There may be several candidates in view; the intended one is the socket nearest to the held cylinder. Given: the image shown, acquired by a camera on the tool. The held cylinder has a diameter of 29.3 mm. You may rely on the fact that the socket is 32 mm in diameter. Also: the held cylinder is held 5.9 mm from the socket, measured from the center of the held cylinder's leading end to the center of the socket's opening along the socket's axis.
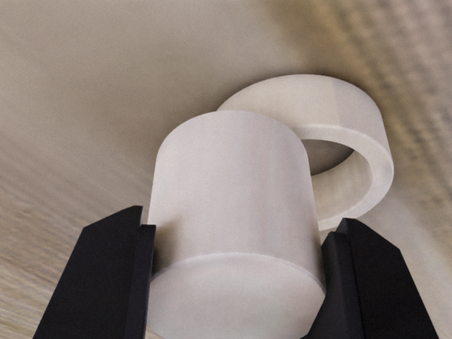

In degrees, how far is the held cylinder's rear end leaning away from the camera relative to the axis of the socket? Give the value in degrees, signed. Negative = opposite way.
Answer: -8
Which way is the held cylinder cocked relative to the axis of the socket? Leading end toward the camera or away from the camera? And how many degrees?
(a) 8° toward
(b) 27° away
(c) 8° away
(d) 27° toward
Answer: c
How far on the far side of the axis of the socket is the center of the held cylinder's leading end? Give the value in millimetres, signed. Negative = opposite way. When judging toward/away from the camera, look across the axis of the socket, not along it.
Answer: -17
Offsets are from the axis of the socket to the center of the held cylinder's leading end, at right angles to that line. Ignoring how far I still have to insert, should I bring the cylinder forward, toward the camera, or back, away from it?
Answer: I should bring it back.
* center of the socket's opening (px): (298, 188)
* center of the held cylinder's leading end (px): (232, 169)
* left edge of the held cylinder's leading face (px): (157, 174)
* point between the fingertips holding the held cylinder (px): (235, 243)
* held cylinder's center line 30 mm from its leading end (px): (233, 306)
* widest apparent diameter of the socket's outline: 149 px
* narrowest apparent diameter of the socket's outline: 84 px
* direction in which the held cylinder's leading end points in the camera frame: [-0.01, -0.72, 0.70]
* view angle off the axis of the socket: 55°
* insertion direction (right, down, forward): [-0.02, -0.81, 0.59]
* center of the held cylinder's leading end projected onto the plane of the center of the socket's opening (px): (231, 145)
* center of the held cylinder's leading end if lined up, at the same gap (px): (301, 210)
